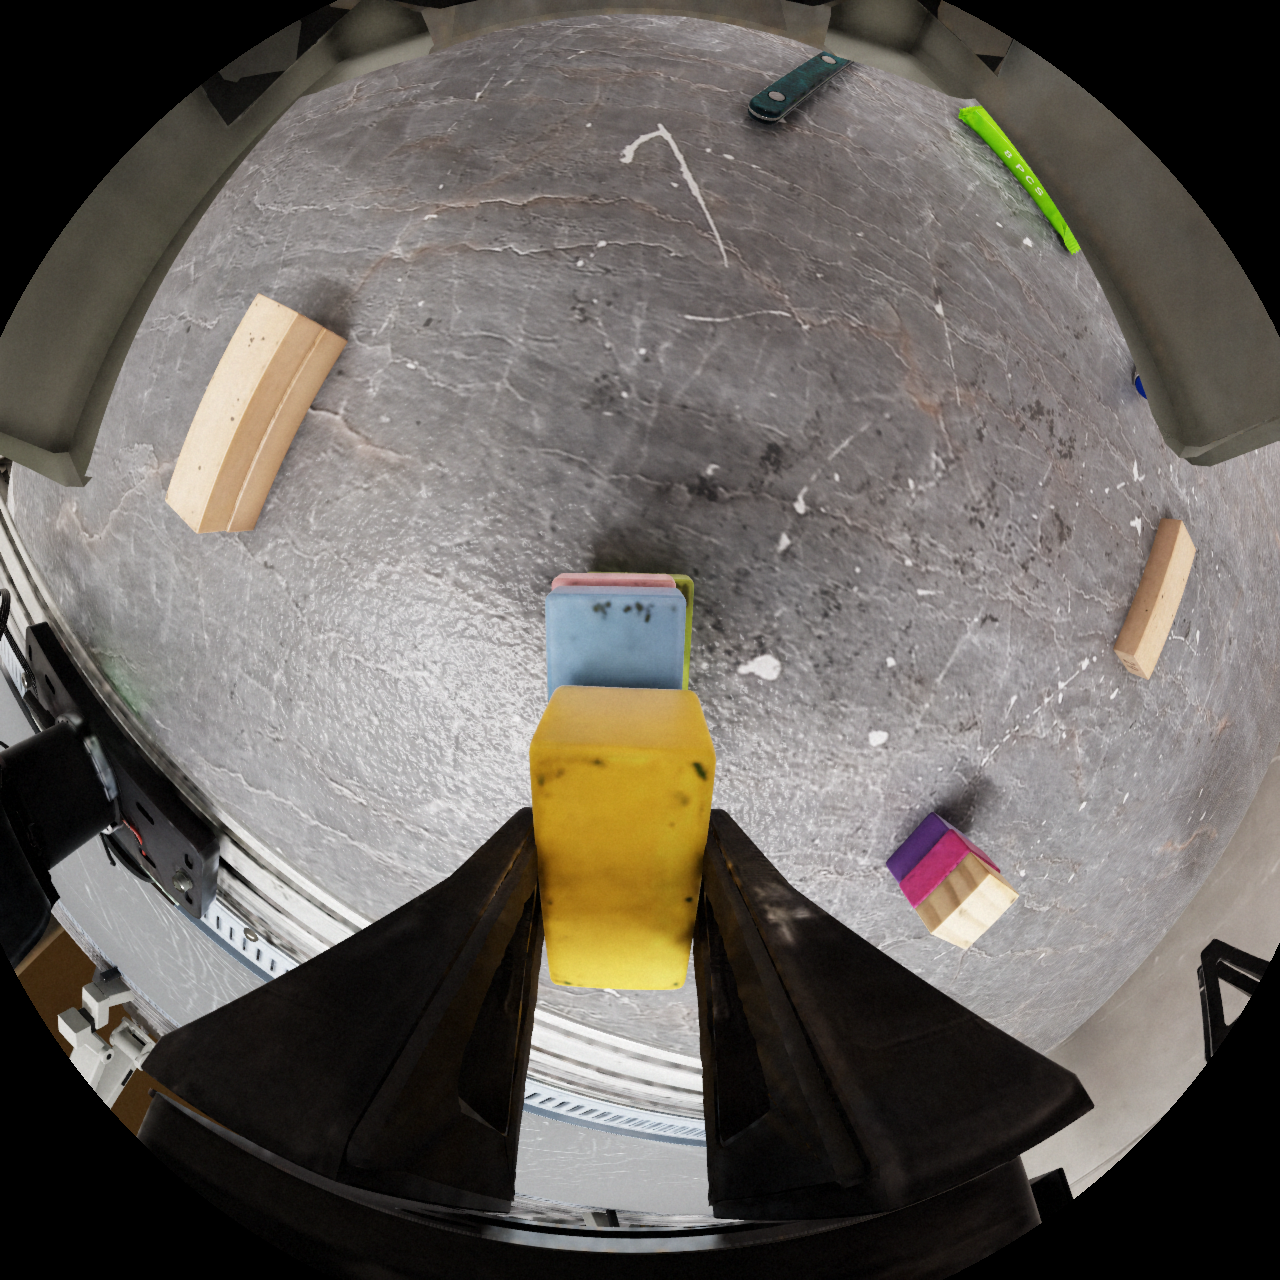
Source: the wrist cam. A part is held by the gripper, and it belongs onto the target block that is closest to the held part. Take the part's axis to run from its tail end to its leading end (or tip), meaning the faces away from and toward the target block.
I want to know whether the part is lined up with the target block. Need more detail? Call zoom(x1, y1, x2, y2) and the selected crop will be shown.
zoom(330, 480, 840, 990)
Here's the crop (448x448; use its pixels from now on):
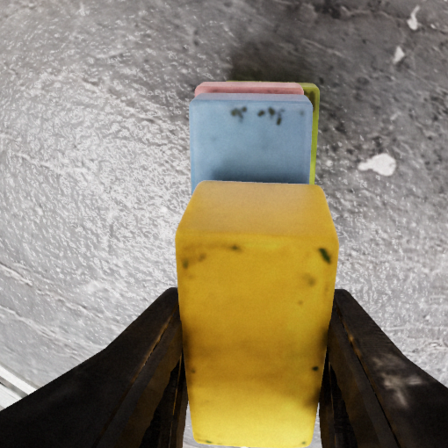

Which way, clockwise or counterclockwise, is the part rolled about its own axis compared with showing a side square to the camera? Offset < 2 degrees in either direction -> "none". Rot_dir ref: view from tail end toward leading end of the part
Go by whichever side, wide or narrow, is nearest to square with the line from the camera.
none

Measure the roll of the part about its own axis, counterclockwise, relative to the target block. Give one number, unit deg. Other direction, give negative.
-0.8

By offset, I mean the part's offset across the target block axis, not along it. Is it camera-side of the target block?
No.

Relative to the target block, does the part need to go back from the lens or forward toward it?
Forward toward the lens, 16.4 mm.

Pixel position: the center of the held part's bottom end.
(257, 288)

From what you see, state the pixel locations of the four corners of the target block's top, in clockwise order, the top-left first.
(187, 99), (314, 102), (301, 323), (196, 320)

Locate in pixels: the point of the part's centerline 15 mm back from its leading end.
(255, 324)

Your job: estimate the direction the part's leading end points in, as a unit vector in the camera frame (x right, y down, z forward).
[-0.01, -0.23, 0.97]

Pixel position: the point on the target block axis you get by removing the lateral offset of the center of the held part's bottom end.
(248, 230)

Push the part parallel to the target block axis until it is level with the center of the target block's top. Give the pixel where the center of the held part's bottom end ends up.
(257, 281)

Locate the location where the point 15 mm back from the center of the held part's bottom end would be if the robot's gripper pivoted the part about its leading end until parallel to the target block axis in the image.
(255, 324)
